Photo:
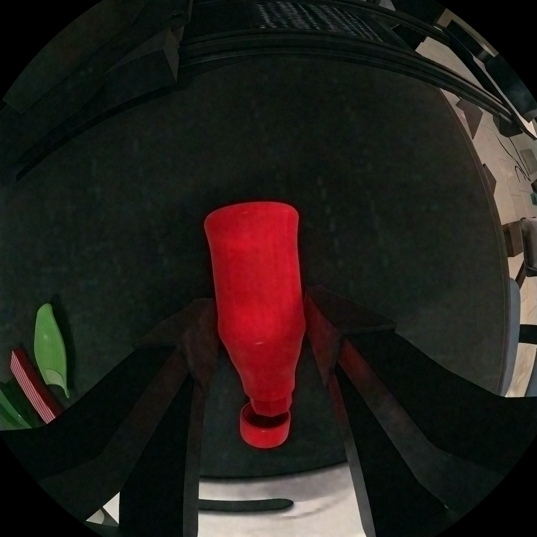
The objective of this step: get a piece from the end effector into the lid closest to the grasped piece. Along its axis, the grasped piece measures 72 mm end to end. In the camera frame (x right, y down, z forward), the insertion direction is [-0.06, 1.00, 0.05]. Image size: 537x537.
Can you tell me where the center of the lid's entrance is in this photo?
(265, 413)
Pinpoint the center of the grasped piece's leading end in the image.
(271, 404)
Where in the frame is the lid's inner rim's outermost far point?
(266, 400)
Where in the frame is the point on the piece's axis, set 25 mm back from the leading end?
(264, 349)
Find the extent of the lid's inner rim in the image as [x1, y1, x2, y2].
[244, 400, 287, 427]
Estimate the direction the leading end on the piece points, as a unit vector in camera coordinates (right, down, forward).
[0.10, 0.99, 0.06]
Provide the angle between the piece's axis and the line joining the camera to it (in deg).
51
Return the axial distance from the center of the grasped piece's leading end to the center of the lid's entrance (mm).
5
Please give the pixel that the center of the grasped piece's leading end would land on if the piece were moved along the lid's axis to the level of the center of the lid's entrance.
(270, 413)
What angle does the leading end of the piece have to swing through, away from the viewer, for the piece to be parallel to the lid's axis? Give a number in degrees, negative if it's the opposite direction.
-1
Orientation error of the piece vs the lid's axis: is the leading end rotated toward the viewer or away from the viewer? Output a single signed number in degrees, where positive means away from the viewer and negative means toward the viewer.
1
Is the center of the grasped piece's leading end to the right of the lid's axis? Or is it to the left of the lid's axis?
Right
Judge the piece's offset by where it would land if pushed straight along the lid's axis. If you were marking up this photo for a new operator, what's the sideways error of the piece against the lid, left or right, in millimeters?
Right, 2 mm
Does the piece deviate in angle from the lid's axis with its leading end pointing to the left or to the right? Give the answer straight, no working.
Right
